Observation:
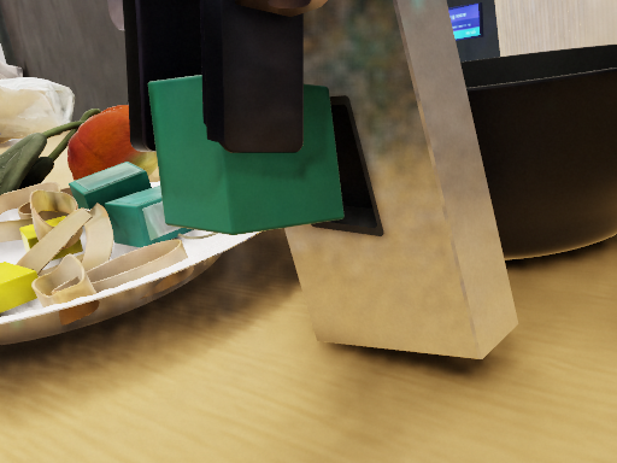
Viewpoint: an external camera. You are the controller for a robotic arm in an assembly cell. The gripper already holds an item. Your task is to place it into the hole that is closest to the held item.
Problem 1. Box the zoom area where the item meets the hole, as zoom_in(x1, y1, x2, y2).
zoom_in(140, 0, 440, 300)
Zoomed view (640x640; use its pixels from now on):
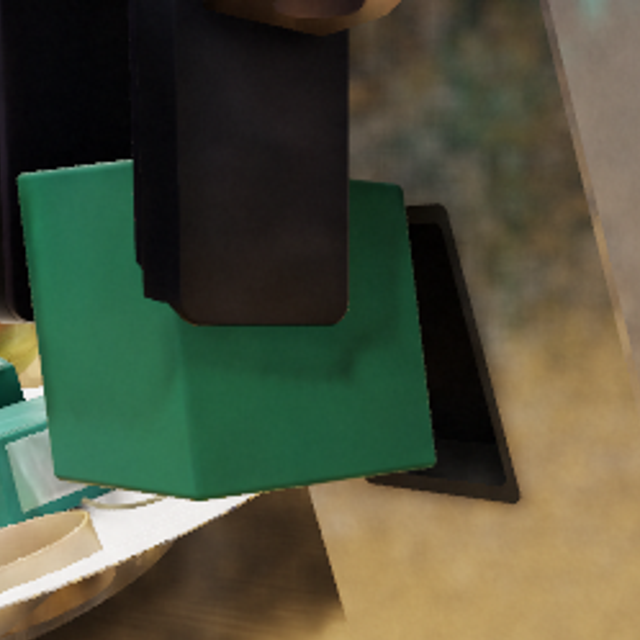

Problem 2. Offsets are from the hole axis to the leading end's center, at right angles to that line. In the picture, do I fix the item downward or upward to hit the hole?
Fix it downward in the picture.

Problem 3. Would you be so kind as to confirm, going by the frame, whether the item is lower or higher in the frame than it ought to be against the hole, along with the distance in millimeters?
Higher, 5.3 mm

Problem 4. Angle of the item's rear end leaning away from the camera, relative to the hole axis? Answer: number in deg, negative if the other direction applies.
-6.7

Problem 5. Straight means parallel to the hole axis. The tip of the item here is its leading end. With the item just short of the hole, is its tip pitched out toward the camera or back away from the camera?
Back away from the camera

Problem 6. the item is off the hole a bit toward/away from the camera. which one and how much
toward, 3.5 mm
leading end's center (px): [347, 325]
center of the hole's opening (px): [402, 354]
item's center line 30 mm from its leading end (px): [141, 319]
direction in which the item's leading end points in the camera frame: [0.65, -0.09, 0.76]
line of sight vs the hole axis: 43.9°
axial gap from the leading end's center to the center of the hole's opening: 10.7 mm
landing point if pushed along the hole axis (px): [408, 306]
